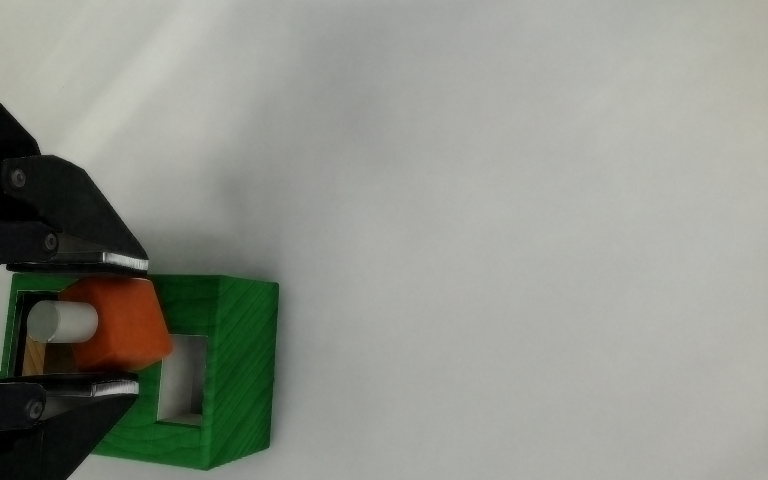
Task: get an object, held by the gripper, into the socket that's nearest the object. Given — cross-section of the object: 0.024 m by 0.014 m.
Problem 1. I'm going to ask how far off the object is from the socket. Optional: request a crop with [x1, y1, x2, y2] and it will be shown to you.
[0, 130, 340, 470]
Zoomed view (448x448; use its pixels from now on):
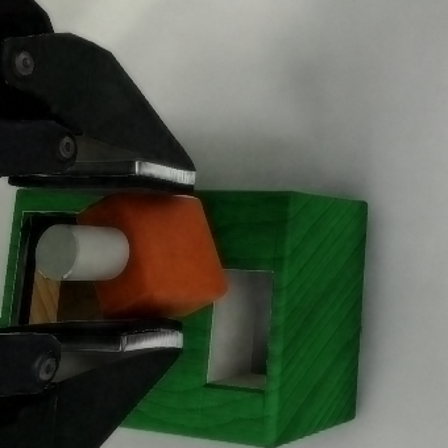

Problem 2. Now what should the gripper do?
Tilt the object's rear end 3 degrees further from the camera, pivoting on its leading end. Roll it 27 degrees clockwise, as seen from its rear end. Shift the object 16.5 mm toward the bottom of the picture and 4.2 mm nearer to the camera. Then guide it straight in.

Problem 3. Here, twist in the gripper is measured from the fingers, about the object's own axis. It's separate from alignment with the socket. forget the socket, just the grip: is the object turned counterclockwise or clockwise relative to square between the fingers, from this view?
counterclockwise

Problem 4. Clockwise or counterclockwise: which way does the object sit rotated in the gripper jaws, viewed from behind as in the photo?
Counterclockwise

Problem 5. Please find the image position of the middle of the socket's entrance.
(237, 327)

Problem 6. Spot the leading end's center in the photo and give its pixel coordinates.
(194, 255)

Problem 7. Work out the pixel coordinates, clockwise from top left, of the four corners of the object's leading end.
(157, 221), (202, 195), (233, 291), (186, 316)

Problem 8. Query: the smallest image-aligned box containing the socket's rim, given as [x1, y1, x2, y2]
[203, 267, 272, 391]

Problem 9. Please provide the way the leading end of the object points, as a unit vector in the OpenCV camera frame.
[0.30, 0.15, 0.94]

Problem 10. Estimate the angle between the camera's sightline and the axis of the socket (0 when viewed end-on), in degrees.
39

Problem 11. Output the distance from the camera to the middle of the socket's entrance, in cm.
18.9 cm

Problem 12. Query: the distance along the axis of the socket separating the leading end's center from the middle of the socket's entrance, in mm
9.5

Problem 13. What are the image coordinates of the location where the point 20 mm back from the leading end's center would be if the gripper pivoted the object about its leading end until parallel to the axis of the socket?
(121, 254)

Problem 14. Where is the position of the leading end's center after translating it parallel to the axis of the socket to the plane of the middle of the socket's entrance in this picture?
(223, 255)
